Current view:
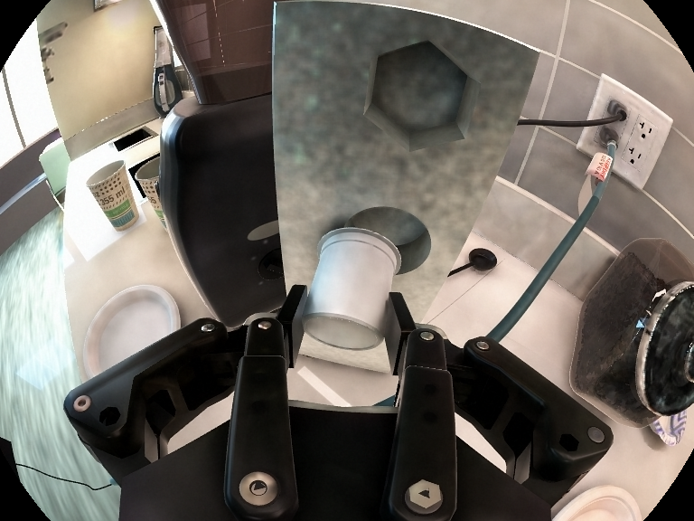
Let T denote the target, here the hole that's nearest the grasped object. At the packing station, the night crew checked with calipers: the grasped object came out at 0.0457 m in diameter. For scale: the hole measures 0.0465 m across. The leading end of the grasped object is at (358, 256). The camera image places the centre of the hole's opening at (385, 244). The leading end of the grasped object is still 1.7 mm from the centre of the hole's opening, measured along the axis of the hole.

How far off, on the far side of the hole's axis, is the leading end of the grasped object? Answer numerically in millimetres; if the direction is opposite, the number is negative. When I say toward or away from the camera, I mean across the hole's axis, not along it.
11
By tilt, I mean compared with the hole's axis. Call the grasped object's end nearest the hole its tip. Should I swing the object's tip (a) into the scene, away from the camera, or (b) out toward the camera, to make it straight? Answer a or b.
a
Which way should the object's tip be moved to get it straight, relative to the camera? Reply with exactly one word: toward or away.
away
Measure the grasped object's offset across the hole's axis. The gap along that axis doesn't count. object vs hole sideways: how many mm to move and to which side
13 mm, right
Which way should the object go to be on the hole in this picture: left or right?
right
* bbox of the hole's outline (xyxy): [341, 206, 431, 275]
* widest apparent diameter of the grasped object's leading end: 85 px
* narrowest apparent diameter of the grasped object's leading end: 54 px
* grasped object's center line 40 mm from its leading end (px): (343, 323)
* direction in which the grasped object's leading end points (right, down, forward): [0.20, -0.77, 0.61]
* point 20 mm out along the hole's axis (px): (381, 273)
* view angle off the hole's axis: 42°
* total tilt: 6°
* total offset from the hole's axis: 17 mm
